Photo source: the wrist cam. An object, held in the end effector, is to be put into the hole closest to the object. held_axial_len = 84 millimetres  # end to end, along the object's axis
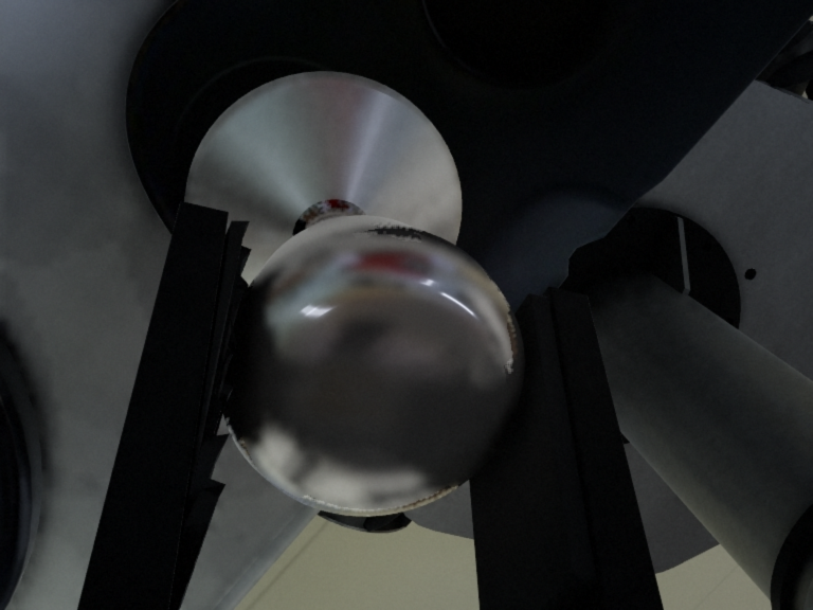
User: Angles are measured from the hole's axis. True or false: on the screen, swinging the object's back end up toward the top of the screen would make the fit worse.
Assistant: False
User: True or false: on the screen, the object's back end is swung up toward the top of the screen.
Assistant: False
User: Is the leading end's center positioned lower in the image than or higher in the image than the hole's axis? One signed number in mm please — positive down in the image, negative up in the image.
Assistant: -9.0
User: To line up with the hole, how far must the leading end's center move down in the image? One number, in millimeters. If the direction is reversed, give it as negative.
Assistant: 9.0
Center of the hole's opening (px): [283, 173]
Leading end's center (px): [324, 208]
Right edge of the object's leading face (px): [456, 202]
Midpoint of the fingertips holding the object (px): [366, 317]
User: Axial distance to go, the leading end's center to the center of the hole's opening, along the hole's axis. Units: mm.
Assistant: Unclear when looking along the axis: about 62 to 90 mm. A side view would help.
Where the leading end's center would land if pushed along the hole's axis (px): [292, 142]
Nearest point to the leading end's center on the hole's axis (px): [312, 249]
